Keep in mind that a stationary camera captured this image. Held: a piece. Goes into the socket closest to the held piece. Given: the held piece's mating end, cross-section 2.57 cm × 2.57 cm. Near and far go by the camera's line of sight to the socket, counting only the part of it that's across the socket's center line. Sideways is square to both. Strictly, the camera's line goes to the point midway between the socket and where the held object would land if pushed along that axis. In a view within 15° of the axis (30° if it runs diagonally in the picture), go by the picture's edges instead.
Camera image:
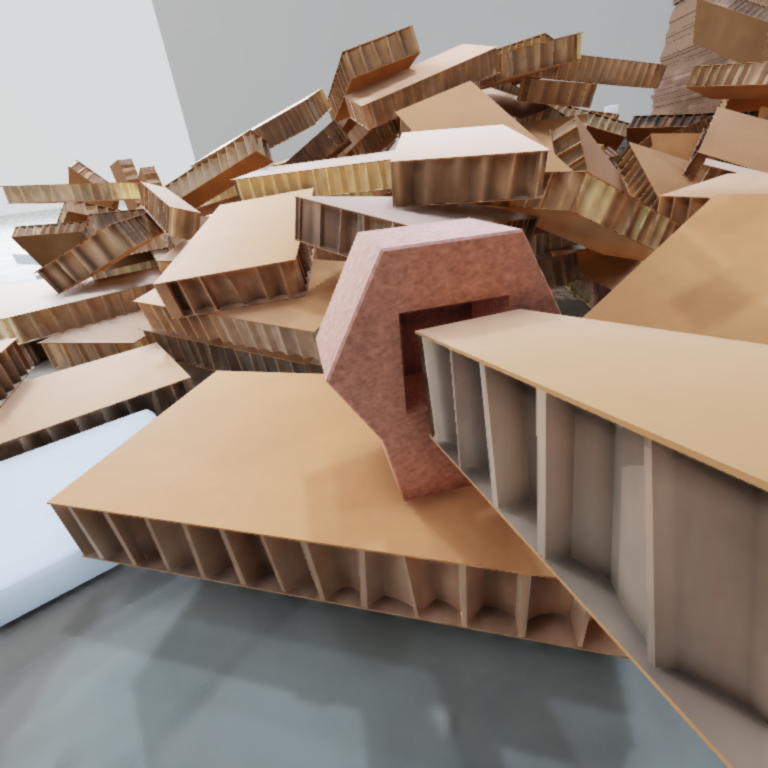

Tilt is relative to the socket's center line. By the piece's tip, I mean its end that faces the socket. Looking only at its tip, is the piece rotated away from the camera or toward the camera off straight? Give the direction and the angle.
Away from the camera, 8.2°

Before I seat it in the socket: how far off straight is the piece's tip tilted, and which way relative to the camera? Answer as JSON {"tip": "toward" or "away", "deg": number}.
{"tip": "away", "deg": 8.2}

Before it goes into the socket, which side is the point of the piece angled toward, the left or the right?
It's angled toward the left.

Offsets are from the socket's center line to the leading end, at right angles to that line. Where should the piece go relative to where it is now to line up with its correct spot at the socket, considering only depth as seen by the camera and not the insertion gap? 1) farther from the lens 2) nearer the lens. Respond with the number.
2

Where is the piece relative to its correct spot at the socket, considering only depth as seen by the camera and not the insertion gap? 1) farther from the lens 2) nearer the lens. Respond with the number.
1
